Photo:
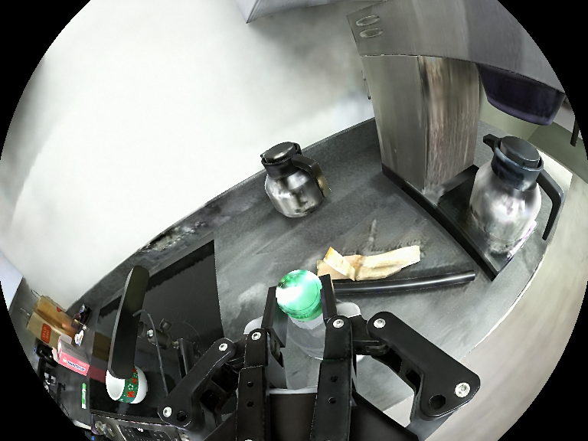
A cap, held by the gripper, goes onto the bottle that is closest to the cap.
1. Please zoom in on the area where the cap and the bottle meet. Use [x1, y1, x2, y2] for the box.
[260, 250, 360, 350]
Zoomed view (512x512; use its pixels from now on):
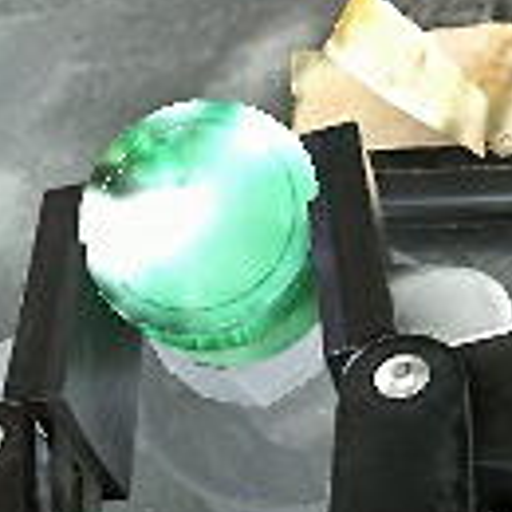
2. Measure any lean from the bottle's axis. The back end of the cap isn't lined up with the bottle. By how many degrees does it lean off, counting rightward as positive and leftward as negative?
+4°
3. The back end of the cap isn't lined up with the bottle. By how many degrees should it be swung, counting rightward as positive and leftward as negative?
-4°
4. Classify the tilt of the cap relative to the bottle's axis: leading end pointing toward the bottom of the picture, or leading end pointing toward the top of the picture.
up
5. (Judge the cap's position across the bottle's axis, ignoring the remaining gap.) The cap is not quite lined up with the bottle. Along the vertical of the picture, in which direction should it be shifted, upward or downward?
Downward
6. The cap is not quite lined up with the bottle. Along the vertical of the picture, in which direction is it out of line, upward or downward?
Upward
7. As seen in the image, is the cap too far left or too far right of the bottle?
Too far right
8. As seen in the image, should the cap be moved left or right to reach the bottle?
Left
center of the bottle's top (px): (220, 297)
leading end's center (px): (232, 255)
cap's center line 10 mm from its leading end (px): (213, 235)
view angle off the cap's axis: 20°
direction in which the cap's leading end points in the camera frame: [0.28, 0.58, 0.76]
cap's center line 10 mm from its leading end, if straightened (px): (208, 227)
